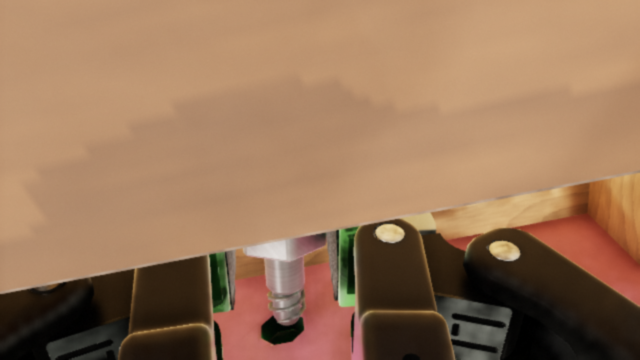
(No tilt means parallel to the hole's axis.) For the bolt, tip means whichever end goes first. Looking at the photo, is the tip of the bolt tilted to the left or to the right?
To the left.
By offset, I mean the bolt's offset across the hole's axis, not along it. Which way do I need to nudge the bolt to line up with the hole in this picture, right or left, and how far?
Left, 2 mm
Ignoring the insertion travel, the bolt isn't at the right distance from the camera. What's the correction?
Move it farther from the camera.
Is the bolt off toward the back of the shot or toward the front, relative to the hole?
Toward the front
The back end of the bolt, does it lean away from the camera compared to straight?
Yes
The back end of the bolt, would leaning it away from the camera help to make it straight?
No
